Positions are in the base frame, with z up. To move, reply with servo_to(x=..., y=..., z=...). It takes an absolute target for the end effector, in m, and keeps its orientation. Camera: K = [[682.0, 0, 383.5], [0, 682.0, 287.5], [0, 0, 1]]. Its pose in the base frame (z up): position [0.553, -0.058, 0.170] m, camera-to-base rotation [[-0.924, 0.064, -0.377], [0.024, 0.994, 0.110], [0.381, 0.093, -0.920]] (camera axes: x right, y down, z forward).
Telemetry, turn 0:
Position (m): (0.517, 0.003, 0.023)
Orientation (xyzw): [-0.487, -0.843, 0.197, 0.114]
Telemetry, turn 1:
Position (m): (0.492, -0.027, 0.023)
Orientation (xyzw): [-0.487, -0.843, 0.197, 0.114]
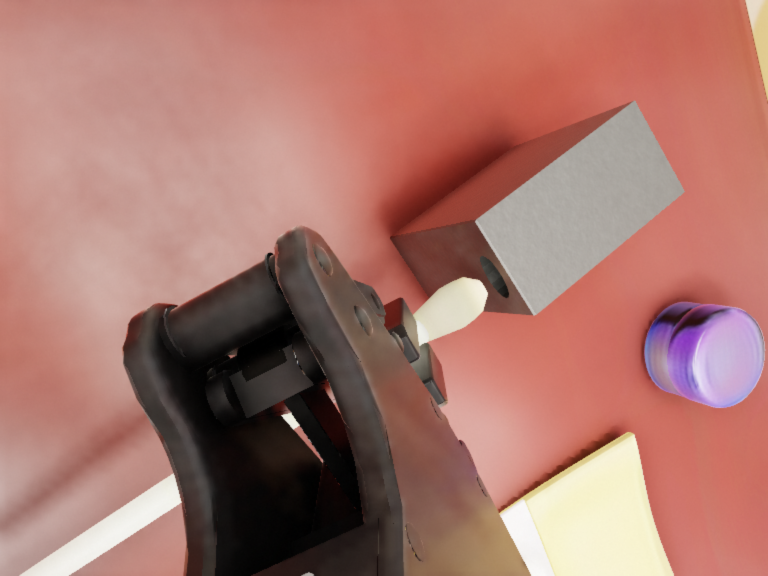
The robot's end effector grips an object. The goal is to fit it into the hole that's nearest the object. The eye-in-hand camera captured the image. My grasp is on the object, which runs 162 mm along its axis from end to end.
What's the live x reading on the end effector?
0.492

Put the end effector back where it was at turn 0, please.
servo_to(x=0.517, y=0.003, z=0.023)

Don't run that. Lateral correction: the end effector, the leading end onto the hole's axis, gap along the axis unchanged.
servo_to(x=0.492, y=-0.027, z=0.023)

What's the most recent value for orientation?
[-0.487, -0.843, 0.197, 0.114]
